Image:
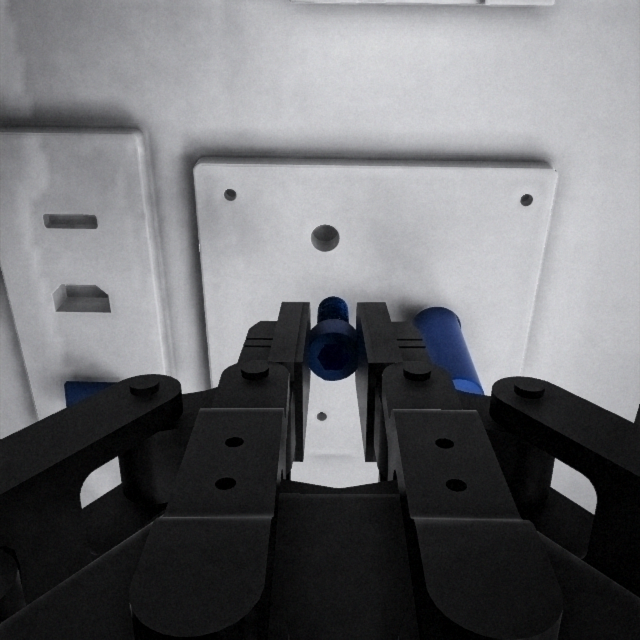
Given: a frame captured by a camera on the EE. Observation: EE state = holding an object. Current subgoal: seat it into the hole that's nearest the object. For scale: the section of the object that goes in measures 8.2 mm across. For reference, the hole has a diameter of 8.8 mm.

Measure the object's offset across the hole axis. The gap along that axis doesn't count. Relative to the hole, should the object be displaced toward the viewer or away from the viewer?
Toward the viewer

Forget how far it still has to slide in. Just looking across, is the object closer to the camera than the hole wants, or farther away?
farther away

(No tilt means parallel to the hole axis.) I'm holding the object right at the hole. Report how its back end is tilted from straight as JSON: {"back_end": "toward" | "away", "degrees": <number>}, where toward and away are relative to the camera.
{"back_end": "toward", "degrees": 5}

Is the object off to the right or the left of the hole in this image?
The right

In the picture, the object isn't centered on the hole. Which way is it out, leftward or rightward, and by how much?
Rightward, 2 mm

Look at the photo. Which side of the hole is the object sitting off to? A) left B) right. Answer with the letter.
B
